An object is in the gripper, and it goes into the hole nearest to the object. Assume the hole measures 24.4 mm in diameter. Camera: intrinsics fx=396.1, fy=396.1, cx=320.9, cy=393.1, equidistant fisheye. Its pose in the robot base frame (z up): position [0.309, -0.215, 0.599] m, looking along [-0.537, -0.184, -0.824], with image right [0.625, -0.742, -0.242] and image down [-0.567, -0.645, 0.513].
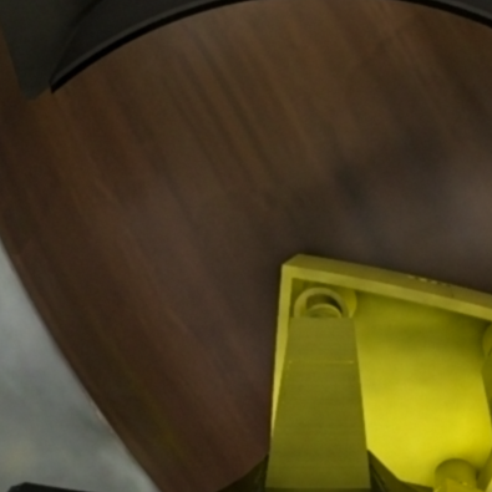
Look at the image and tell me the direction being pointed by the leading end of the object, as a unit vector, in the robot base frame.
[-0.05, 0.26, -0.97]
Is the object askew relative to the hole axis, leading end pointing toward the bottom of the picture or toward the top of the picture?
up
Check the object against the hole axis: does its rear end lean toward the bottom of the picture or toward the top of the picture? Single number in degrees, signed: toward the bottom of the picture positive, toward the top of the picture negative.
7
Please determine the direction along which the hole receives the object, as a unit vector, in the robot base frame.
[0.00, 0.00, -1.00]
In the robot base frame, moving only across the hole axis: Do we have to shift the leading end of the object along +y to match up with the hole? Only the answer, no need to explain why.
yes
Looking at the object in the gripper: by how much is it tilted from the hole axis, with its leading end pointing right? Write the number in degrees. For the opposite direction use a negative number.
-13
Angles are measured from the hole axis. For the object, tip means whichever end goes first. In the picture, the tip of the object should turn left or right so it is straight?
right
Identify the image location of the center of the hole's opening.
(321, 314)
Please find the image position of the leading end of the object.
(323, 319)
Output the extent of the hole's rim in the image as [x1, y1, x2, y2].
[299, 293, 342, 334]
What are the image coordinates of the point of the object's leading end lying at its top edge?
(323, 302)
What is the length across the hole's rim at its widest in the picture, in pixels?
44 px
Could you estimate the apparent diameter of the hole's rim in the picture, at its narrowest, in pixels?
40 px
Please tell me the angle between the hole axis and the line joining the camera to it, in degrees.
25°
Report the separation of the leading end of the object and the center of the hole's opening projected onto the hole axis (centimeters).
0.6 cm
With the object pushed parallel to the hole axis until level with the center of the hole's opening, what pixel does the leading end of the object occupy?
(325, 315)
